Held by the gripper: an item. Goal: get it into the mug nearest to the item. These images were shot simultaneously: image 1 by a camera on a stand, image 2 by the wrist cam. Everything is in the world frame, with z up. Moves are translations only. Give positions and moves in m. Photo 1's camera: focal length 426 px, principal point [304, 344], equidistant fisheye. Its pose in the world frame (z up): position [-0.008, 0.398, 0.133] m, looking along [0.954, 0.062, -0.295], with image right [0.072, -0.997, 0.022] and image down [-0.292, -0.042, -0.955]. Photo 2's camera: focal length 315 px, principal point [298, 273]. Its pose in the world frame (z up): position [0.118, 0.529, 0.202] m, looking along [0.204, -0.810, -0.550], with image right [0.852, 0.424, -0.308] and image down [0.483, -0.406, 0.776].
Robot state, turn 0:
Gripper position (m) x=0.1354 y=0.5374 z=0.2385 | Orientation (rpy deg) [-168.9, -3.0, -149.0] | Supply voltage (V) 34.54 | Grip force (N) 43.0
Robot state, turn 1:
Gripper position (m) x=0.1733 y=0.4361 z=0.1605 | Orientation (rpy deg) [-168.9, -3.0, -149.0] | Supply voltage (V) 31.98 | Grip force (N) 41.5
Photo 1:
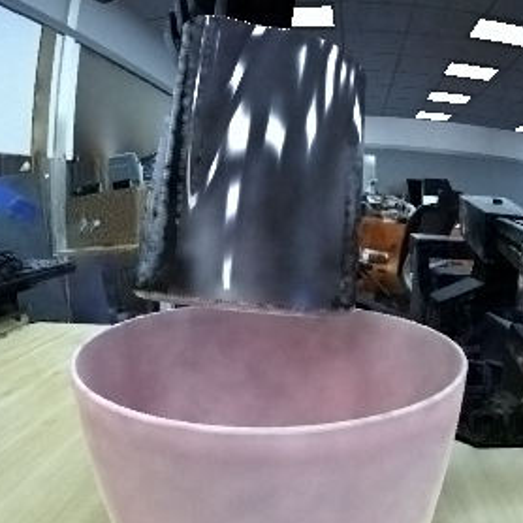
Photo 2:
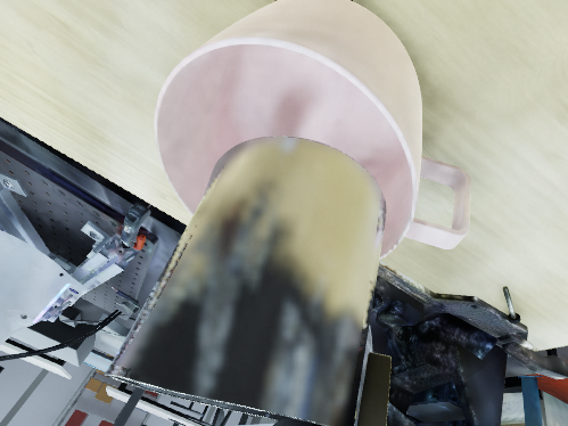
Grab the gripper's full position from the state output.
x=0.1733 y=0.4361 z=0.1605
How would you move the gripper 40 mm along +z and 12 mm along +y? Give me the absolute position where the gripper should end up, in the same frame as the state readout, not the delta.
x=0.1733 y=0.4481 z=0.2005
